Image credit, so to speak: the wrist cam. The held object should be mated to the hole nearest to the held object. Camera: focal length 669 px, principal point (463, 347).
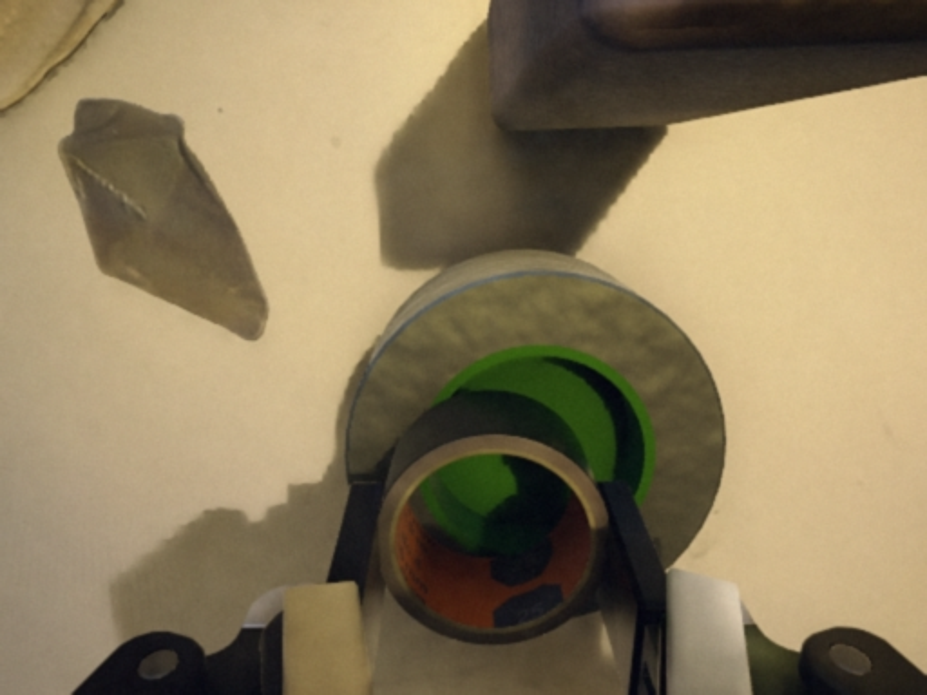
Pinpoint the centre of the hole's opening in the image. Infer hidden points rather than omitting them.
(535, 460)

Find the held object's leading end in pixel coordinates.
(489, 484)

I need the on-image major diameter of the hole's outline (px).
219 px

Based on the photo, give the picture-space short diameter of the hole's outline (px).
200 px

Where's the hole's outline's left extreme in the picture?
(428, 480)

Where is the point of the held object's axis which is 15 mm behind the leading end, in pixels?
(491, 517)

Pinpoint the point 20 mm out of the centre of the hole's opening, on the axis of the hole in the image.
(547, 502)

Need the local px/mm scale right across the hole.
4.3

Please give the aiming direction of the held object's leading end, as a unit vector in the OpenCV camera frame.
[0.00, -0.26, 0.96]

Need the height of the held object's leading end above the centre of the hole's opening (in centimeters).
0.31 cm

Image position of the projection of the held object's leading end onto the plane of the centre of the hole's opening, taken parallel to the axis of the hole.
(488, 478)

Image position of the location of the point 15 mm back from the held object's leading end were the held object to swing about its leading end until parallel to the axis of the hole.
(492, 517)

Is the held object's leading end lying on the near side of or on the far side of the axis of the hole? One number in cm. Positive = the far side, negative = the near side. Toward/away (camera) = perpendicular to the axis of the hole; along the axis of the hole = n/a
0.22

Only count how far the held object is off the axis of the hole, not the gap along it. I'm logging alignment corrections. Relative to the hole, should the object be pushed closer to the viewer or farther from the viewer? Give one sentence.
It should be pushed closer to the viewer.
